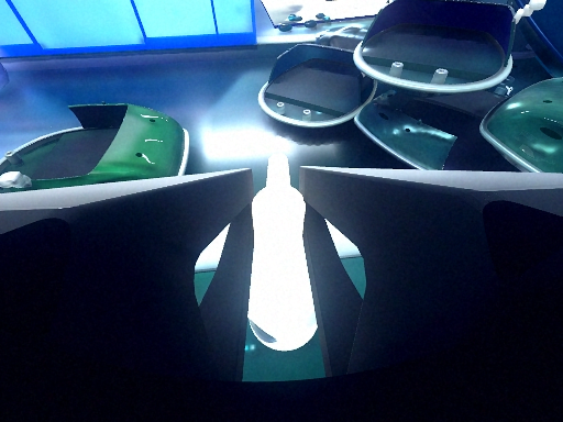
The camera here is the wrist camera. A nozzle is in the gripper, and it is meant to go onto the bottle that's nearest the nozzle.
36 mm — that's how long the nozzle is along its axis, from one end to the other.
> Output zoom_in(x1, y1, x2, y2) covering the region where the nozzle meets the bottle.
zoom_in(180, 120, 400, 340)
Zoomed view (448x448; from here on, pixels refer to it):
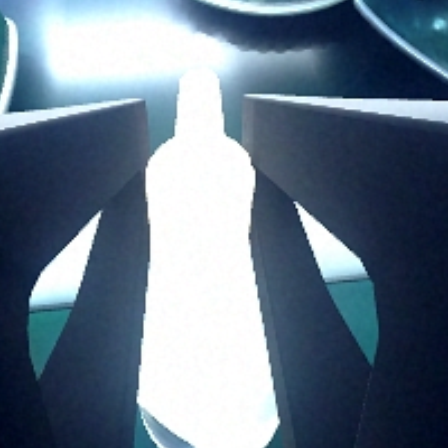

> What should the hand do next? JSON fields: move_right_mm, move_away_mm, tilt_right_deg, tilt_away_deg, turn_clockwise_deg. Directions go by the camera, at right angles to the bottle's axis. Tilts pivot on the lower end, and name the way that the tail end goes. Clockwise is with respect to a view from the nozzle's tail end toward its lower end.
{"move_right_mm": 3.0, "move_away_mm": 3.9, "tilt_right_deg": 1, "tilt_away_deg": -1, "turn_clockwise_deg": 0}
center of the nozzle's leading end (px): [200, 240]
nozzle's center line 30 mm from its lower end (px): [193, 111]
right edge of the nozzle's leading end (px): [249, 239]
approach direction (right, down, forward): [0.01, 0.63, 0.77]
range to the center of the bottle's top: 11.6 cm
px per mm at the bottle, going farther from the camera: 4.1
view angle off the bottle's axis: 28°
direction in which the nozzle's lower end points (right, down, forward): [0.02, 0.64, 0.76]
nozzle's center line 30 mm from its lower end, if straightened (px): [196, 113]
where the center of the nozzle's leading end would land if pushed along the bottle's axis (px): [202, 307]
